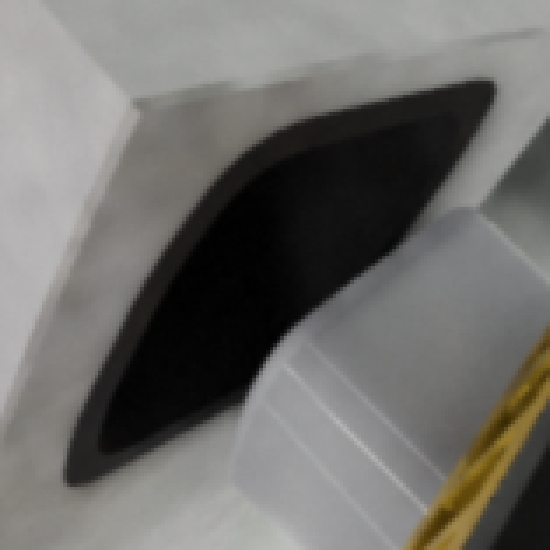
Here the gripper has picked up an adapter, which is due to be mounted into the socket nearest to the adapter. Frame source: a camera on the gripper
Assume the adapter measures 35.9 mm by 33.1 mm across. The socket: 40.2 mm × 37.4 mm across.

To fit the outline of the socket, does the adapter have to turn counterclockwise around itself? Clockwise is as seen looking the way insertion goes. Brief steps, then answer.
Across its leading end, its midline runs from (227, 429) to (434, 265)
Matched to the socket, that would run from (242, 400) to (415, 294)
So it's rolled about 20° counterclockwise
Final answer: No
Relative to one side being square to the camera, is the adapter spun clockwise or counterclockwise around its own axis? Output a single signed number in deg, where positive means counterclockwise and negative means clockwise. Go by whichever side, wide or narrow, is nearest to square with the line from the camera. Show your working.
Across its leading end, its midline runs from (227, 429) to (434, 265)
Square to the camera, that would run from (231, 447) to (444, 236)
So it's rolled about 29° clockwise
Final answer: -29
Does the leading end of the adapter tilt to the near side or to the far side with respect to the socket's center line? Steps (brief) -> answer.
If it were straight, the adapter would be seen about 76° from end-on
It's seen about 78° from end-on
Its back end leans 78 - 76 = 2° to the far side, so its leading end points to the near side
Final answer: Near side
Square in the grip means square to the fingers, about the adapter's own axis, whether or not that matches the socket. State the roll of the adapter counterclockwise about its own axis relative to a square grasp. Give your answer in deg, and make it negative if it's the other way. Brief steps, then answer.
Across its leading end, its midline runs from (227, 429) to (434, 265)
Square in the fingers, that would run from (236, 409) to (420, 286)
So it's rolled about 15° counterclockwise
Final answer: 15
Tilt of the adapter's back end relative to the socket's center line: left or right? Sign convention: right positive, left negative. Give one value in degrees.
2
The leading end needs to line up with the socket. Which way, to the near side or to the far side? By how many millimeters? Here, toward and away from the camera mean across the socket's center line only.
Near side, 16.3 mm
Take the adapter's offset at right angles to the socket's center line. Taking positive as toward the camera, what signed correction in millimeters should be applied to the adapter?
+16.3 mm
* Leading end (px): (337, 341)
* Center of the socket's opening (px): (278, 285)
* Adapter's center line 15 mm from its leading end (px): (433, 439)
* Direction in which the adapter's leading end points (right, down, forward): [-0.70, -0.71, 0.08]
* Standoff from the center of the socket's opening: 4.0 mm
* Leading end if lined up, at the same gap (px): (305, 314)
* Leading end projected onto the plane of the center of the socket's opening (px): (313, 315)
